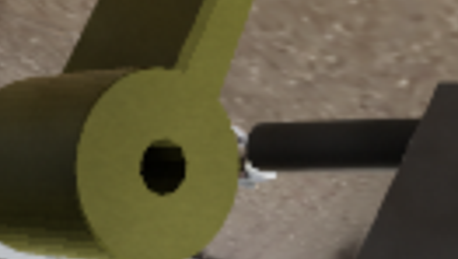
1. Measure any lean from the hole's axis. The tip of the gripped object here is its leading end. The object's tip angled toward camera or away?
toward
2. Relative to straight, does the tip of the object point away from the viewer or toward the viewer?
toward
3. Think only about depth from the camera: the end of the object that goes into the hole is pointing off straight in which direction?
Toward the camera
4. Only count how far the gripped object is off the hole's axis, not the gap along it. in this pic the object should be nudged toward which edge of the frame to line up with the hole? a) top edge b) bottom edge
b
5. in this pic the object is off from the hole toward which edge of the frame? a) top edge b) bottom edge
a
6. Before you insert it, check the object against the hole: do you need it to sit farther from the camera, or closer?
Farther
